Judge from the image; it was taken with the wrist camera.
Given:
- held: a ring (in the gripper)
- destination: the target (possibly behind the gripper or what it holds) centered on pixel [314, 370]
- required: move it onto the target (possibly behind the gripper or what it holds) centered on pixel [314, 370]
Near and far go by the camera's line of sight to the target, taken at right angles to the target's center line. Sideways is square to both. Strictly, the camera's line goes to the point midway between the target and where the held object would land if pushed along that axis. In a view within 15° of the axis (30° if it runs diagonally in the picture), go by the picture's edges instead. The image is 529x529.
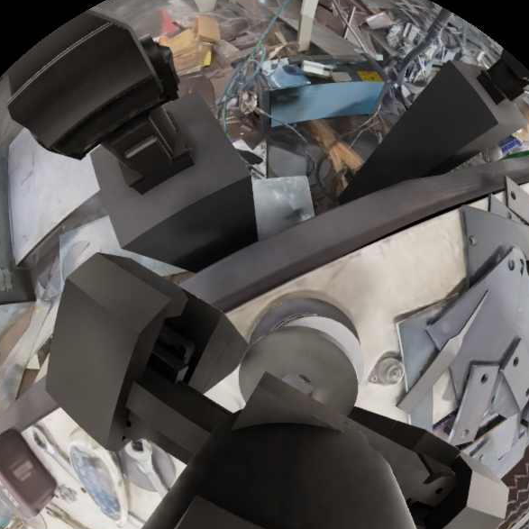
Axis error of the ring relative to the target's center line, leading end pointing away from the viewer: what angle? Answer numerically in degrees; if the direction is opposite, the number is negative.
-2
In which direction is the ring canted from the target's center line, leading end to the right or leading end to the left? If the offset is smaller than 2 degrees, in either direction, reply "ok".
right
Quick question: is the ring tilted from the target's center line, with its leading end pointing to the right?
yes
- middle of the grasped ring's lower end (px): [298, 382]
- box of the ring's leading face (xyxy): [243, 325, 357, 427]
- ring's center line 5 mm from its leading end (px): [297, 386]
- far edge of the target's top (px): [335, 412]
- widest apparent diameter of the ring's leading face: 116 px
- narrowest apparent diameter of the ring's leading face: 100 px
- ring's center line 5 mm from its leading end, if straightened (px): [299, 384]
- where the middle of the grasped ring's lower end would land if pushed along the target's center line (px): [295, 374]
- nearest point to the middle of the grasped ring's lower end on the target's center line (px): [318, 377]
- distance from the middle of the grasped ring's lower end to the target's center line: 13.2 mm
